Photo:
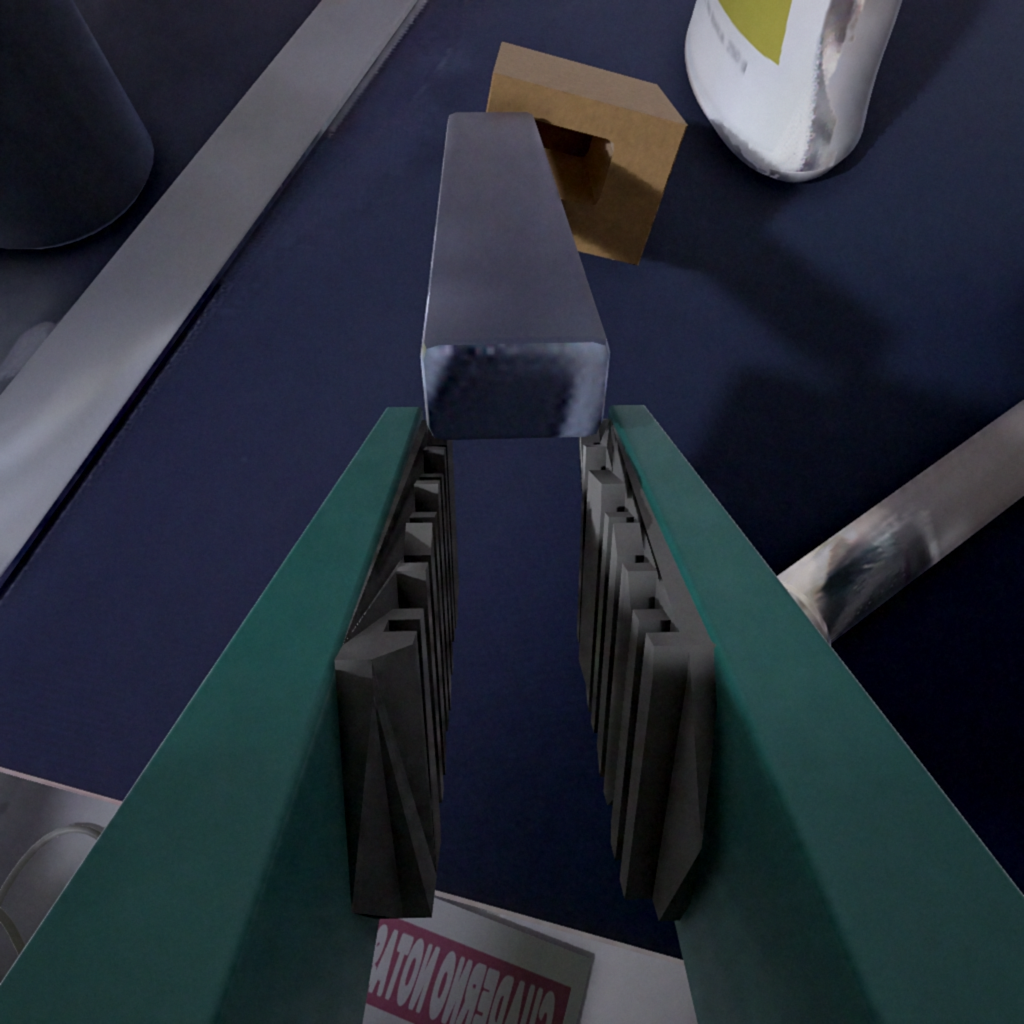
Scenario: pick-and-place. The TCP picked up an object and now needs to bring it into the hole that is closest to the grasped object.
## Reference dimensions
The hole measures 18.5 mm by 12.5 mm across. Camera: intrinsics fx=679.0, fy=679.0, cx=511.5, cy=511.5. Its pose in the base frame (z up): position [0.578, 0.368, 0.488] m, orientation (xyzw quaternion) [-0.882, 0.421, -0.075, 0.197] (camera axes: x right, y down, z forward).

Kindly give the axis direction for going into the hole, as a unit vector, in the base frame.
[0.71, 0.57, -0.42]
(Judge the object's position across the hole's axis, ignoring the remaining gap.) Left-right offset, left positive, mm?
13.5 mm
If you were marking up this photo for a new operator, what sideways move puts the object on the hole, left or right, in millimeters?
Right, 13.5 mm
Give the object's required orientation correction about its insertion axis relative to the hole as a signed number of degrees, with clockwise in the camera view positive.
13°
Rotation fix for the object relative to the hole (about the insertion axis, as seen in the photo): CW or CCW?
CW
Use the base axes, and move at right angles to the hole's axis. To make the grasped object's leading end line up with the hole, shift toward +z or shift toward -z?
-z
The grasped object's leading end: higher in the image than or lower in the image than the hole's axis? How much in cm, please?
higher, 0.47 cm
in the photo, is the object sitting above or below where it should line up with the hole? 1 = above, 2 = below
1
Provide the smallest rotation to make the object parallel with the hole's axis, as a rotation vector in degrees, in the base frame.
[-1, -1, -4]
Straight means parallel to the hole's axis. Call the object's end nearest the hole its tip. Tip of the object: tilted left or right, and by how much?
Left by 4°
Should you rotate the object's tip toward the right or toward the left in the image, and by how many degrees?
Toward the right, 4°
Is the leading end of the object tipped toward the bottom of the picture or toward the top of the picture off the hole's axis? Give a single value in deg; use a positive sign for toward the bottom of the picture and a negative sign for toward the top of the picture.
0
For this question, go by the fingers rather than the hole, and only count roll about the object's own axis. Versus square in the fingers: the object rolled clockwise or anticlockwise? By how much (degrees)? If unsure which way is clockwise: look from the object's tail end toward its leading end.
0 deg
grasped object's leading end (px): (491, 141)
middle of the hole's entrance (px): (561, 164)
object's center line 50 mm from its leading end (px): (500, 232)
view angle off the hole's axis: 14 deg
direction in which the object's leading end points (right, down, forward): [-0.05, -0.65, 0.76]
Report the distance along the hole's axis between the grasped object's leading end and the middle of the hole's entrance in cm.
Unclear from nearly end-on: about 0.00 to 0.90 cm. A look from the side would settle it.
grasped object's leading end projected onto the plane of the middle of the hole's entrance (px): (492, 136)
